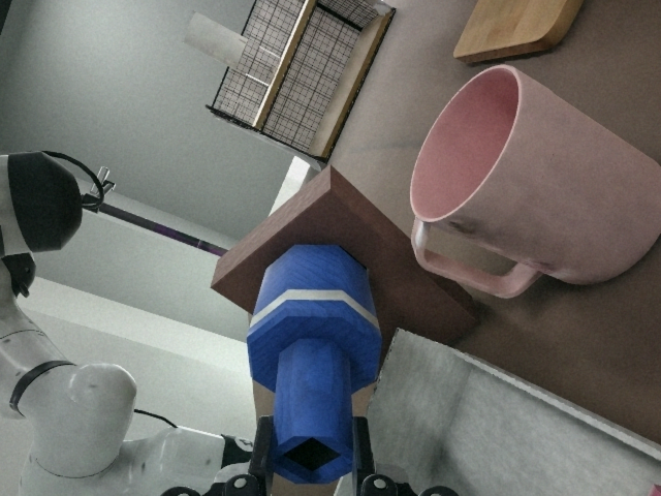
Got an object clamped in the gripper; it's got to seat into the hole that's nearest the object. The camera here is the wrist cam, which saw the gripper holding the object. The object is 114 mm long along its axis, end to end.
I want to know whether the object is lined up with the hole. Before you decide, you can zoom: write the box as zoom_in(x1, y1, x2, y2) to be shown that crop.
zoom_in(80, 96, 480, 496)
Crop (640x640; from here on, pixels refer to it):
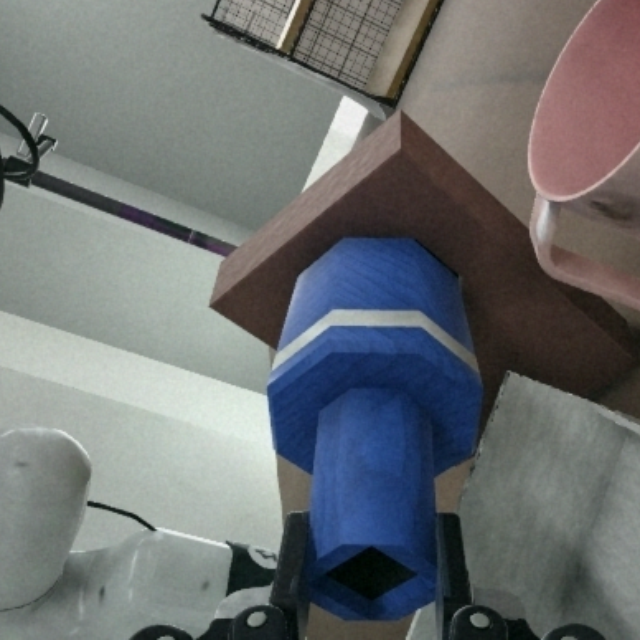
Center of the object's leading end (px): [377, 302]
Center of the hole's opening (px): [379, 302]
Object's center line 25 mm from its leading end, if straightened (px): [376, 350]
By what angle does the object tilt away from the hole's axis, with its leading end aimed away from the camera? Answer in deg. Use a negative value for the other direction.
5
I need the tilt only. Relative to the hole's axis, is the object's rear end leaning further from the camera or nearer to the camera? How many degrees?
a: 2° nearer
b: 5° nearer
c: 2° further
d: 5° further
b
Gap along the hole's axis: 3.4 mm
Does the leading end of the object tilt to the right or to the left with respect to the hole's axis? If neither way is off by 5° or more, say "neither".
neither
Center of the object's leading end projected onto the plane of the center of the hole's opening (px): [377, 296]
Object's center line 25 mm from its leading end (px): [376, 346]
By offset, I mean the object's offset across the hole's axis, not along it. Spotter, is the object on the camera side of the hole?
Yes
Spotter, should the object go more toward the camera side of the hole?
No
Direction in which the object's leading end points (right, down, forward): [-0.01, -0.56, 0.83]
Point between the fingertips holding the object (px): [373, 542]
